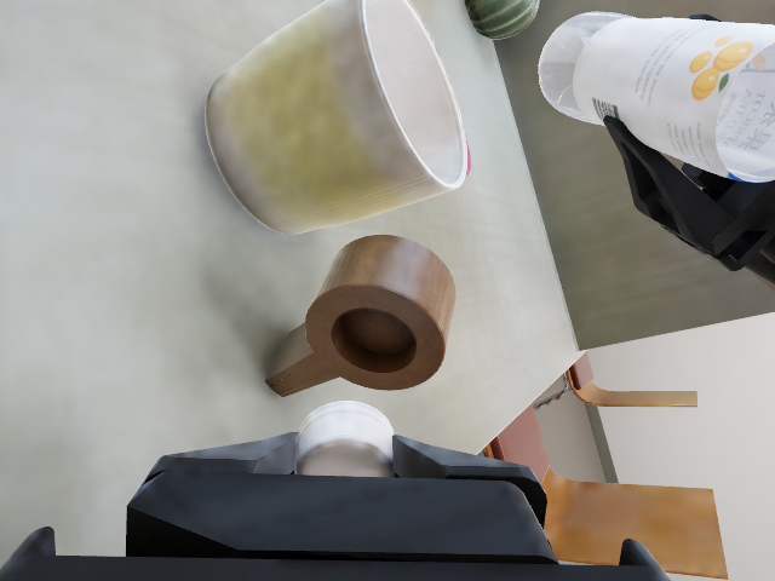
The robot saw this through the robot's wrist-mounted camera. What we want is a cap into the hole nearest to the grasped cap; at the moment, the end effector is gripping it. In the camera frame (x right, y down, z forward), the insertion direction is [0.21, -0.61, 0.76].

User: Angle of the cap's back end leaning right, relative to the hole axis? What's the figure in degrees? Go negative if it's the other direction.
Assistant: 11
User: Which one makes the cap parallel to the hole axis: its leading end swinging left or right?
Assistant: right
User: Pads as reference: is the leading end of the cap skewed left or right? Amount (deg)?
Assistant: 0°
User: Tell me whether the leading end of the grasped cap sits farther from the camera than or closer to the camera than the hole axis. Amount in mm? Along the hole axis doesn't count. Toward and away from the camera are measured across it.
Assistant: farther, 9.3 mm
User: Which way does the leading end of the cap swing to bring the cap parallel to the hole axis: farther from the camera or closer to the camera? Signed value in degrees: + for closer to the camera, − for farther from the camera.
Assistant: 17
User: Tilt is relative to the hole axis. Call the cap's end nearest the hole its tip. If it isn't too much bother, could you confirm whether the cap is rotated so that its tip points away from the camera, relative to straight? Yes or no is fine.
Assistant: Yes
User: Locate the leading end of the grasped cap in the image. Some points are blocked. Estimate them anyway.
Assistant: [346, 439]
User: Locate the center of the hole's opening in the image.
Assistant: [373, 341]
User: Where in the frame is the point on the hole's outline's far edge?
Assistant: [364, 369]
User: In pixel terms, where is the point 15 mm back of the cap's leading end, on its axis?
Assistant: [345, 471]
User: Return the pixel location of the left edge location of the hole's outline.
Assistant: [331, 327]
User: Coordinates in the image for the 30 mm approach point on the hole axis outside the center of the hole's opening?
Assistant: [352, 404]
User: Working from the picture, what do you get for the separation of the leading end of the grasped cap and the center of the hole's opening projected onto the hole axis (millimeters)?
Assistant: 36.9 mm
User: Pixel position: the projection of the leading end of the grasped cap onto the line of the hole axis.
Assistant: [346, 421]
